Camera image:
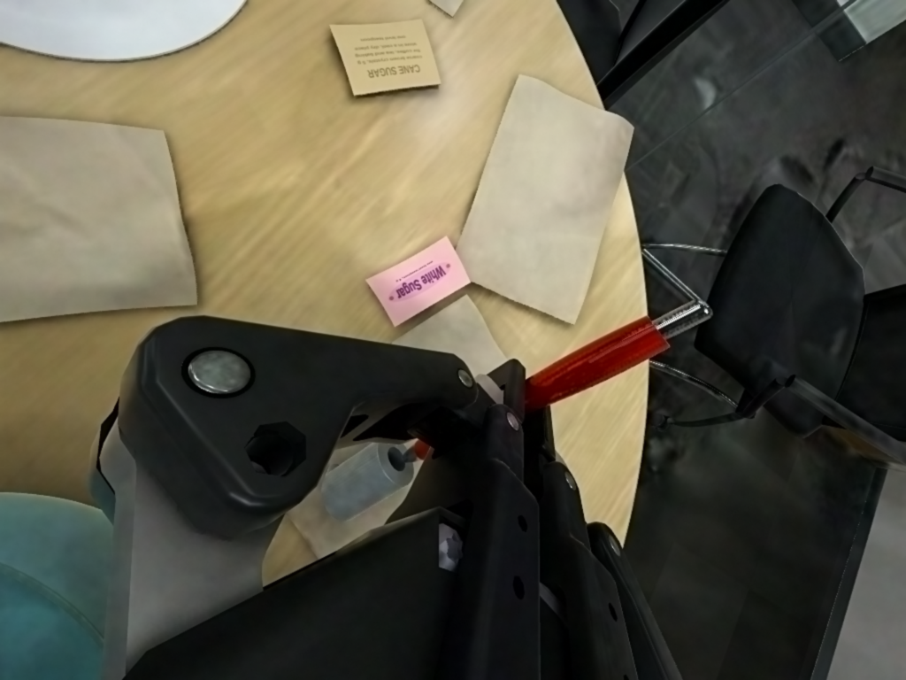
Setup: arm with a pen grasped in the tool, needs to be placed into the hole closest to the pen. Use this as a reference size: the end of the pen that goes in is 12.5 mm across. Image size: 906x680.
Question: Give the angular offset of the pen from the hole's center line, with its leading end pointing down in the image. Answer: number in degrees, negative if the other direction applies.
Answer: -3.7
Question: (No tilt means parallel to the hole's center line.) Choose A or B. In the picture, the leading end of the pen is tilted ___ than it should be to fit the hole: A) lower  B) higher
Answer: B
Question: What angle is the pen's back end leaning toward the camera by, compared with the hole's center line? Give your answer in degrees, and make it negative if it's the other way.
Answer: 19.3
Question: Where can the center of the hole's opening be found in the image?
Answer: x=396, y=458
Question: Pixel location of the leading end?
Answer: x=404, y=458
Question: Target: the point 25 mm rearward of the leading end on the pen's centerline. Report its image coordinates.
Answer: x=435, y=443
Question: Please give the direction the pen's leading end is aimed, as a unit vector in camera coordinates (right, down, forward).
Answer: [-0.68, 0.51, 0.52]
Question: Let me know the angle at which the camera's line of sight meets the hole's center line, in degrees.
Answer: 56.9
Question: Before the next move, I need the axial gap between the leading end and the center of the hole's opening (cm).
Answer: 0.4
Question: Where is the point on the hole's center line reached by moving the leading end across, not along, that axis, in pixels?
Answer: x=402, y=455
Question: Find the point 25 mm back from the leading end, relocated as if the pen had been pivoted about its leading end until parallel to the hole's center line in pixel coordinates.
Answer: x=442, y=434
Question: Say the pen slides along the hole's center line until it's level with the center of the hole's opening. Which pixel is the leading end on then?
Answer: x=398, y=462
